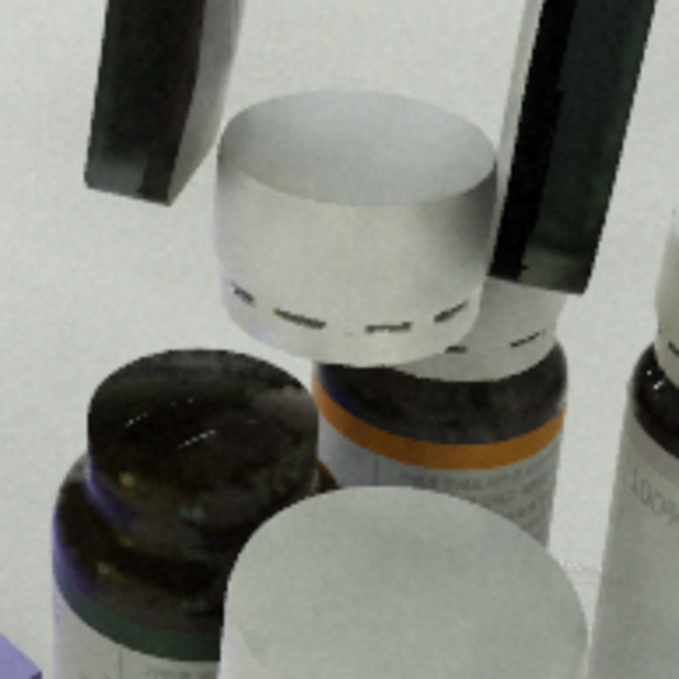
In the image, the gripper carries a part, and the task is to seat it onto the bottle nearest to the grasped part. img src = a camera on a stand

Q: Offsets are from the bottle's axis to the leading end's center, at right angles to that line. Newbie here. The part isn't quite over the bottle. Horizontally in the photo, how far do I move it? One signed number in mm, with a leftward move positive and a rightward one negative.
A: +10.9 mm

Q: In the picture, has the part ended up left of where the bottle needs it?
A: No

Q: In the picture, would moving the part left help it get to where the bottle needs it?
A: Yes

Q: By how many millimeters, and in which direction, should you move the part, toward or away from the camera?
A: 5.8 mm toward the camera

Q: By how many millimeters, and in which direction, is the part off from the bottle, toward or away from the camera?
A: 5.8 mm away from the camera

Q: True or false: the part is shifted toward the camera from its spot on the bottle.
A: False
